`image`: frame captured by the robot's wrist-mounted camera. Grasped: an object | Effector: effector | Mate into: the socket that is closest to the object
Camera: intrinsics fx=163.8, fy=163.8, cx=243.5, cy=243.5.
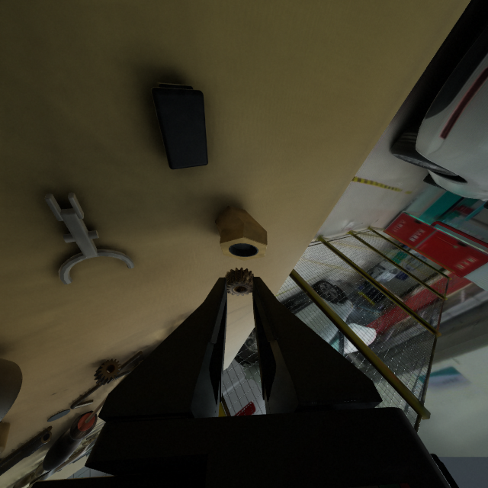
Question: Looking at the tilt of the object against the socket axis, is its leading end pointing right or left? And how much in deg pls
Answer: Left, 4.7°
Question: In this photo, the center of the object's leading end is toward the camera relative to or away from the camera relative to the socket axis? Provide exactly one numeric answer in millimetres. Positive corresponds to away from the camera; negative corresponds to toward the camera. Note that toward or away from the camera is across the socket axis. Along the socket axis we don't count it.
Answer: 0
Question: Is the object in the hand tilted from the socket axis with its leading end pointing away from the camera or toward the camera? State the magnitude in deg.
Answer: Away, 15.8°
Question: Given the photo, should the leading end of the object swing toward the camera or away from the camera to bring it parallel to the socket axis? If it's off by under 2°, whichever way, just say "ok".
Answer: Toward
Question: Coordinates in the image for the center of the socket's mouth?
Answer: (243,250)
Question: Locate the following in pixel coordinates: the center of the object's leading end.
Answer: (239,276)
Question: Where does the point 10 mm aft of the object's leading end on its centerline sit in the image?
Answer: (239,288)
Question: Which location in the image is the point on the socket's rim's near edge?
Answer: (244,244)
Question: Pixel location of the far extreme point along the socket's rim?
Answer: (243,256)
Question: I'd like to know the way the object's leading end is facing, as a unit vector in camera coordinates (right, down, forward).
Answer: [-0.04, -0.71, 0.70]
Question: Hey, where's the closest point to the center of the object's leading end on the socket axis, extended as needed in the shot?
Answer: (241,276)
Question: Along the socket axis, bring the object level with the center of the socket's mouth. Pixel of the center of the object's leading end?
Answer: (241,250)
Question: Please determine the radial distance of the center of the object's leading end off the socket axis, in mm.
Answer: 2 mm
